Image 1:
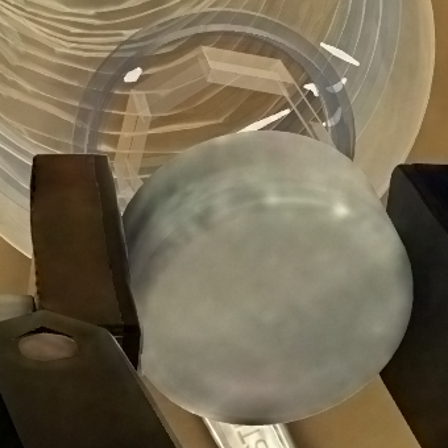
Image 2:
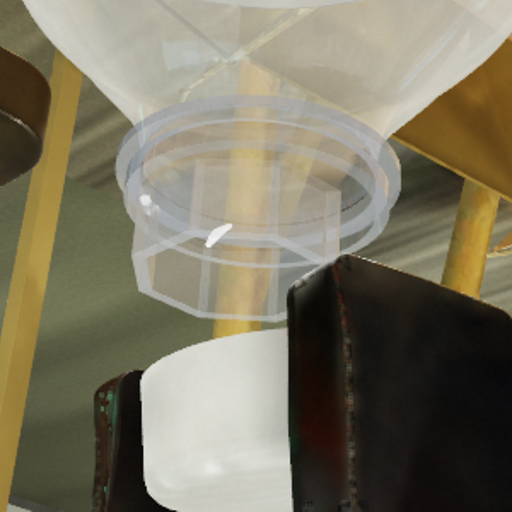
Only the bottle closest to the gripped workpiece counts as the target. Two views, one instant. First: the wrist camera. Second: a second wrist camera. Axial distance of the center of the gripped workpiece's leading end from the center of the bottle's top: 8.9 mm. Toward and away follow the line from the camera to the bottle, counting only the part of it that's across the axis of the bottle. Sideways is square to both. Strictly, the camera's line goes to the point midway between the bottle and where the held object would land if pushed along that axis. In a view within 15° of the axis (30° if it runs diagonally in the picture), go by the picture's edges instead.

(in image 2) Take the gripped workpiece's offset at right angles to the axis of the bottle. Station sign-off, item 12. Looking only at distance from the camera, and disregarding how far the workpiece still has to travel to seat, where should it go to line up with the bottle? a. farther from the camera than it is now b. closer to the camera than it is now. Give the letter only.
b

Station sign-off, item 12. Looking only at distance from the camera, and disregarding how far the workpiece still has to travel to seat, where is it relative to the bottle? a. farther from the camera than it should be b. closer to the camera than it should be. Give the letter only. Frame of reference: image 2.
a

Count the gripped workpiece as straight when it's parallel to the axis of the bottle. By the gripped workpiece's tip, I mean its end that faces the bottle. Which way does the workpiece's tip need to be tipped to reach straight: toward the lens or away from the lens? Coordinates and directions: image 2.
Away from the lens, by 4°.

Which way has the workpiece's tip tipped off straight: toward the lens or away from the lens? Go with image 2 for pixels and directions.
Toward the lens, by 4°.

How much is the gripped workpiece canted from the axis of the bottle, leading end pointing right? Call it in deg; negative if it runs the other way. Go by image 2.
-10

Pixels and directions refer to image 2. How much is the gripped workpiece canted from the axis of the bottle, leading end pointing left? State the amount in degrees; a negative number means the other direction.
10

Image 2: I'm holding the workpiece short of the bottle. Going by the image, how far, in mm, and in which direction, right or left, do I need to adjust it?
4.5 mm, left

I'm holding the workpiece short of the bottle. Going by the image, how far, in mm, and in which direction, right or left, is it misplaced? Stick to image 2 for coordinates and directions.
4.5 mm, right
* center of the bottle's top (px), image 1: (227, 172)
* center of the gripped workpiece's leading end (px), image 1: (248, 251)
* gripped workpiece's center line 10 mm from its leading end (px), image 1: (267, 313)
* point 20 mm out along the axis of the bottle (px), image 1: (258, 253)
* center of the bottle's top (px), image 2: (235, 279)
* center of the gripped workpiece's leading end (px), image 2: (275, 372)
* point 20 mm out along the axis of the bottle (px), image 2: (222, 475)
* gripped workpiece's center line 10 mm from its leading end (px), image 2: (289, 475)
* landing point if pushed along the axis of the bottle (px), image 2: (279, 289)
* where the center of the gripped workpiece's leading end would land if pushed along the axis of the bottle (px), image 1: (235, 215)

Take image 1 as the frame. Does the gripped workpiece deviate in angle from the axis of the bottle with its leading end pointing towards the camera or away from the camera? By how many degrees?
11 degrees towards
